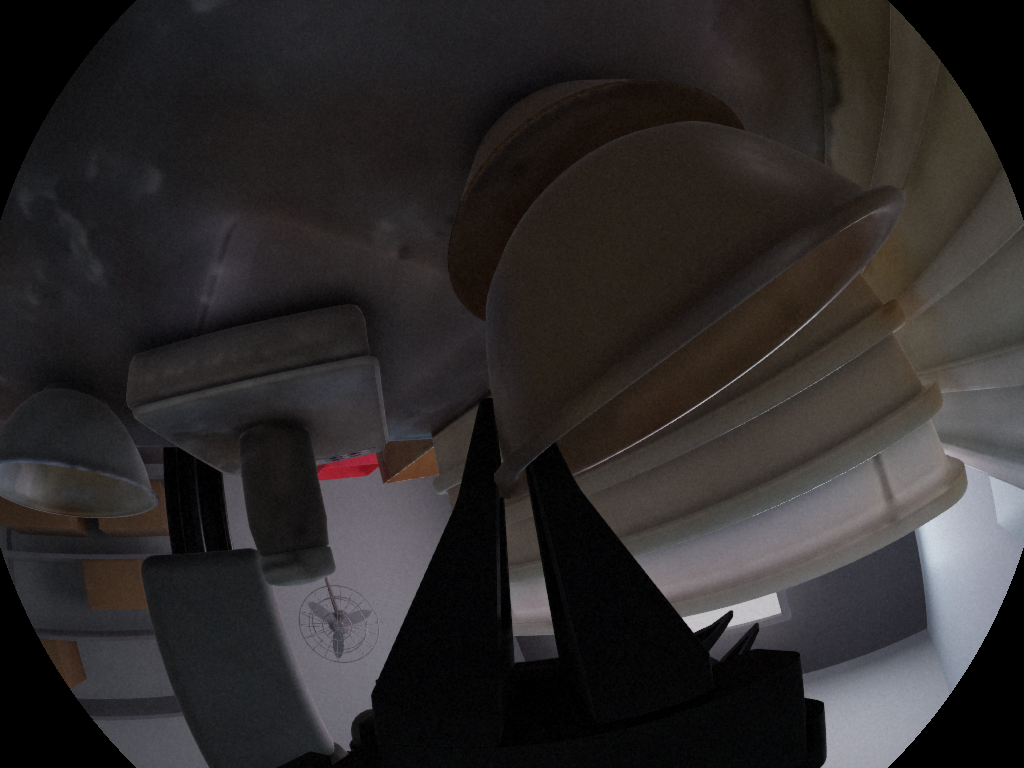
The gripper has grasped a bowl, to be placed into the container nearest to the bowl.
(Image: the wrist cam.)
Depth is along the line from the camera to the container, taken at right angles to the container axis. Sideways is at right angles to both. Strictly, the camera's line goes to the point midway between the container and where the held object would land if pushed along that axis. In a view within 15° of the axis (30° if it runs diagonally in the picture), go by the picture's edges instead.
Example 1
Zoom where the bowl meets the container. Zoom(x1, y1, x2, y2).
zoom(150, 0, 720, 570)
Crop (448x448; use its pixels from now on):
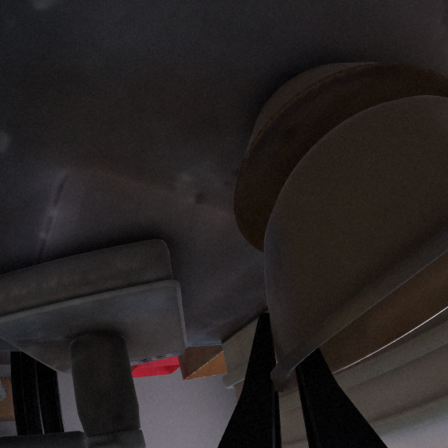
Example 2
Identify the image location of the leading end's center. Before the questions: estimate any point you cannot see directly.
(371, 193)
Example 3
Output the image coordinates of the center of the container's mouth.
(366, 183)
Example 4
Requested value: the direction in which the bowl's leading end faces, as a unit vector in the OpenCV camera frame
[-0.44, -0.83, 0.35]
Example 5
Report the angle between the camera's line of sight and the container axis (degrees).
56°
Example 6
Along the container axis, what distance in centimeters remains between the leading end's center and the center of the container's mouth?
1.32 cm
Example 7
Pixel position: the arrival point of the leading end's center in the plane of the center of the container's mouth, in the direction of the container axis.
(358, 174)
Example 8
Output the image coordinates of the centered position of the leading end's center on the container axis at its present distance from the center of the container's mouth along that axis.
(378, 202)
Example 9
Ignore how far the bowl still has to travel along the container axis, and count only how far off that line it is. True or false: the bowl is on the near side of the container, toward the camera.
True
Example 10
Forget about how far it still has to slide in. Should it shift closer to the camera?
No
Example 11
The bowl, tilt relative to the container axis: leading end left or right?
Left
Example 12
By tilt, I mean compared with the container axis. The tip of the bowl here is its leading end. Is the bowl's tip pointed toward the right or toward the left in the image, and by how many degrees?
Toward the left, 6°
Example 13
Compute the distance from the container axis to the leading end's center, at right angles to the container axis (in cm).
1.04 cm
